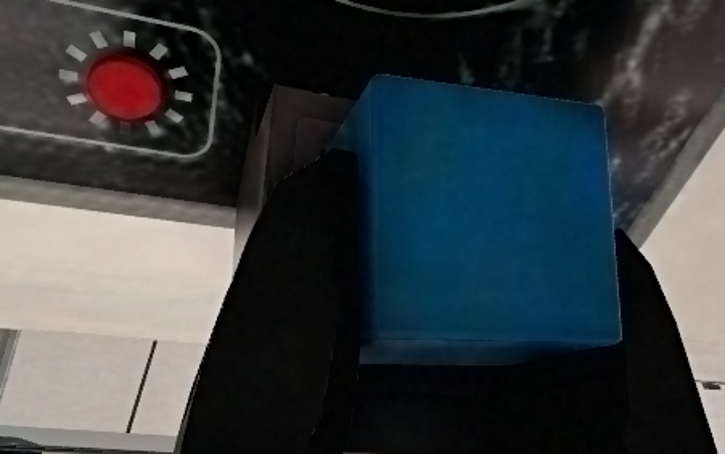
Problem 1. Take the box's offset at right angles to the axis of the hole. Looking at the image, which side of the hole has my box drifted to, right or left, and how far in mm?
Left, 1.1 mm

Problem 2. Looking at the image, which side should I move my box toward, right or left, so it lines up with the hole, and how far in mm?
Right, 1.1 mm

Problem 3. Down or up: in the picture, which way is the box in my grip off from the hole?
down

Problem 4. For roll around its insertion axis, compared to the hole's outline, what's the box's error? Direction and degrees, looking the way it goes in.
Counterclockwise 4°

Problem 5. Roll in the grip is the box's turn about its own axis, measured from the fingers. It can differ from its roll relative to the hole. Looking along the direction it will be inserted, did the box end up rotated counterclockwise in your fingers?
Yes
